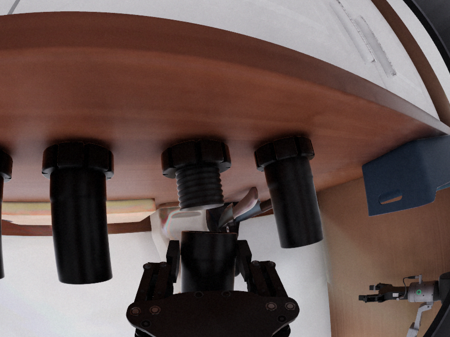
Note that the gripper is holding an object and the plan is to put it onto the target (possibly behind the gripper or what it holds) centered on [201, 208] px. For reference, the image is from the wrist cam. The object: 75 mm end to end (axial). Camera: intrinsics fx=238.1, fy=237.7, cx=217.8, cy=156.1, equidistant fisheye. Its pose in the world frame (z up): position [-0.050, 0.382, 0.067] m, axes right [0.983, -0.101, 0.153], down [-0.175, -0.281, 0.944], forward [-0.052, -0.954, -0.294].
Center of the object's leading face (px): [209, 232]
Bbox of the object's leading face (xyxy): [181, 230, 237, 233]
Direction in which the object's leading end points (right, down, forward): [0.04, -0.96, 0.28]
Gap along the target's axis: 19.3 mm
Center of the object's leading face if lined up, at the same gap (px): [205, 232]
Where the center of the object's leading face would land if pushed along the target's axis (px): [205, 207]

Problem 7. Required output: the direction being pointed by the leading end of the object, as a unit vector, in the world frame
[0.19, 0.00, -0.98]

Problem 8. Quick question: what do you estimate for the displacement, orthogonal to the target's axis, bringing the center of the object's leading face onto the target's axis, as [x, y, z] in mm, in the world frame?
[-2.6, 2.6, 0.0]

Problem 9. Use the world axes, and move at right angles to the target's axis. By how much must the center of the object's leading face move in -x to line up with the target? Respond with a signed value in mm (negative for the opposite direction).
2.6

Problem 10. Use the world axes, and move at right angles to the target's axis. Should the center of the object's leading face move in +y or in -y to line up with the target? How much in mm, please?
Can't tell exactly from this view: probably between 4.0 mm -y and 14.0 mm +y. I'd look again from closer, or from another side.

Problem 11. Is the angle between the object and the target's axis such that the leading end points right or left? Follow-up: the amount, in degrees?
Right, 11 degrees

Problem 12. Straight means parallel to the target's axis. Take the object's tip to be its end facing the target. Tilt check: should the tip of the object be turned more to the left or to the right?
left
